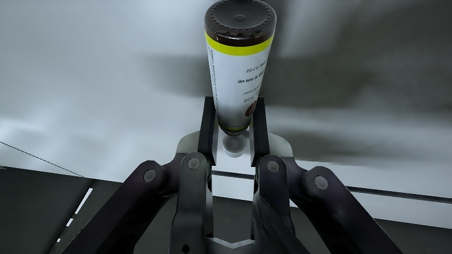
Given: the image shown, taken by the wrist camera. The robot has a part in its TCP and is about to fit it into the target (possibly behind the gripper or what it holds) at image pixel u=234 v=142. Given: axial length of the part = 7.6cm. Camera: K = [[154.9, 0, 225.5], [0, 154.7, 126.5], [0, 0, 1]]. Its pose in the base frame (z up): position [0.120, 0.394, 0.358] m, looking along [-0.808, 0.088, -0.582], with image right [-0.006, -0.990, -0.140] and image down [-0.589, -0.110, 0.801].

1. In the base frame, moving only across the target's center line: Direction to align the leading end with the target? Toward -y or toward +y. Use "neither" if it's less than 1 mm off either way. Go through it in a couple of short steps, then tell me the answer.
Move to the right ≈ 1.9 mm, along [0.00, -1.00, -0.05]
Move further from the camera ≈ 2.4 mm, along [0.00, 0.05, -1.00]
y: 1.9 × -1.0 + 2.4 × 0.05 = -1.8 mm
Final answer: -y

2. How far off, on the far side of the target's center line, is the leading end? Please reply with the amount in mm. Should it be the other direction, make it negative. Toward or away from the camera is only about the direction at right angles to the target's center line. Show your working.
Leading end at (233, 126), target at (234, 142)
Gap along the axis ≈ 26.2 mm
Pushed straight in, it lands at (232, 144)
Its miss has a component of 2.3 px nearer to the camera
Scale that way ≈ 0.97 px/mm
Offset = 2.3 / 0.97 = 2.4 mm
Final answer: -2.4

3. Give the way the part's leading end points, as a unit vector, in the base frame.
[-0.99, 0.01, -0.13]

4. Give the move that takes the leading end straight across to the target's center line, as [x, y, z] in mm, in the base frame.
[0.0, -1.8, -2.5]

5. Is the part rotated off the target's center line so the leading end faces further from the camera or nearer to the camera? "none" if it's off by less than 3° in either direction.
Further

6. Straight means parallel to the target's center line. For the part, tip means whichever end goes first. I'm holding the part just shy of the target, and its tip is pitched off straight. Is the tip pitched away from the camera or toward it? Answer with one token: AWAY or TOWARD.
AWAY

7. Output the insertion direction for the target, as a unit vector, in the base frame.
[-1.00, 0.00, 0.00]

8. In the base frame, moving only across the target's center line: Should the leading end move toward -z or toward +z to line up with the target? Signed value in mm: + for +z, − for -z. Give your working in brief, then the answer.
Move to the right ≈ 1.9 mm, along [0.00, -1.00, -0.05]
Move further from the camera ≈ 2.4 mm, along [0.00, 0.05, -1.00]
z: 1.9 × -0.05 + 2.4 × -1.0 = -2.5 mm
Final answer: -2.5

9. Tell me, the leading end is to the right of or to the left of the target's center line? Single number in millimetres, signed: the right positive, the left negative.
-1.9

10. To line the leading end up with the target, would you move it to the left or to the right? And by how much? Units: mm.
Right, 1.9 mm

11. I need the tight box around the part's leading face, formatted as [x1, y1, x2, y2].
[222, 117, 244, 136]

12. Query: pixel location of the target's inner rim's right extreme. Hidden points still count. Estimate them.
(244, 142)

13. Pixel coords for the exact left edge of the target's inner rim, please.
(224, 141)

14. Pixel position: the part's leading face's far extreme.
(234, 117)

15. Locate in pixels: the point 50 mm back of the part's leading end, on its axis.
(236, 75)

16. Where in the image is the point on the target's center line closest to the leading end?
(236, 124)
